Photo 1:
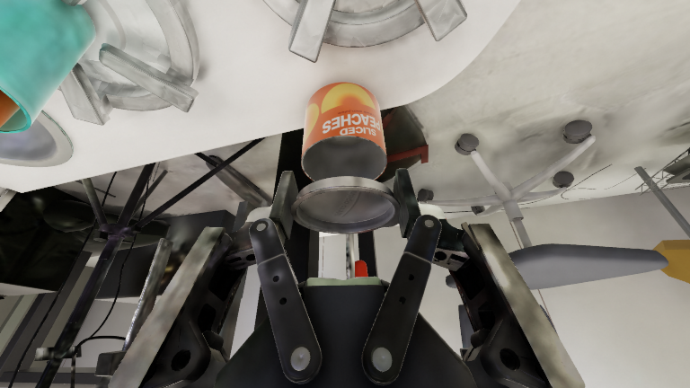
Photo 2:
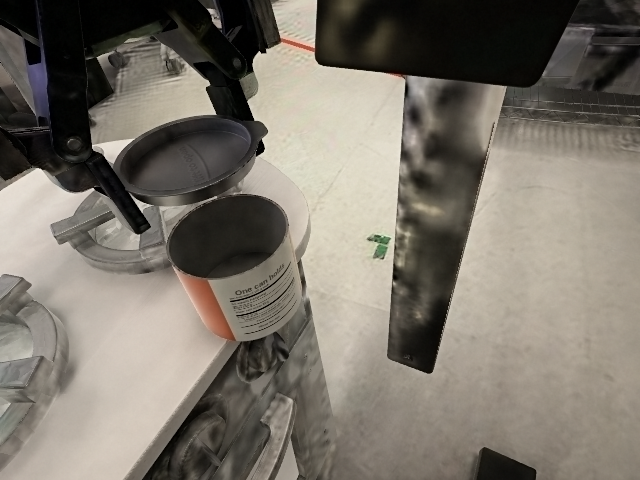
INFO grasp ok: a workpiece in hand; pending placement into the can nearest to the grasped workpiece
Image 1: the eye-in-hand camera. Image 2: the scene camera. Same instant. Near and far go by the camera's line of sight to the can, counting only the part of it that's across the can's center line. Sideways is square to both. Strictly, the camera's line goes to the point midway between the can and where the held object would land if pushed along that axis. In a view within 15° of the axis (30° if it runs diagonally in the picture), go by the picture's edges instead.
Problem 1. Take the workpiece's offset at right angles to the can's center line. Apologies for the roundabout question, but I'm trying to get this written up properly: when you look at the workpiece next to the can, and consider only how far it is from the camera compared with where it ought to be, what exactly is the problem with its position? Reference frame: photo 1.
It's too close to the camera

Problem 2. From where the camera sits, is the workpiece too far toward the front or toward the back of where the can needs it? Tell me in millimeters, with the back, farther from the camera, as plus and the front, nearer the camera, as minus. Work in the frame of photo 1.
-10.9 mm
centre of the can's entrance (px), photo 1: (344, 165)
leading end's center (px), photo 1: (345, 203)
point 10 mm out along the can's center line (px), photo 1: (344, 176)
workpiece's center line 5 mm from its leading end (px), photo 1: (345, 210)
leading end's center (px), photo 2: (192, 164)
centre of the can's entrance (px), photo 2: (228, 232)
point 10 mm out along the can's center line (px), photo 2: (222, 218)
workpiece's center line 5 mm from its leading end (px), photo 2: (188, 155)
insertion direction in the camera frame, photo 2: [0.10, 0.71, 0.70]
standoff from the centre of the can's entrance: 38.1 mm
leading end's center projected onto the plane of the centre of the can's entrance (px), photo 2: (216, 224)
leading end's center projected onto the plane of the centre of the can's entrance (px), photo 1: (344, 156)
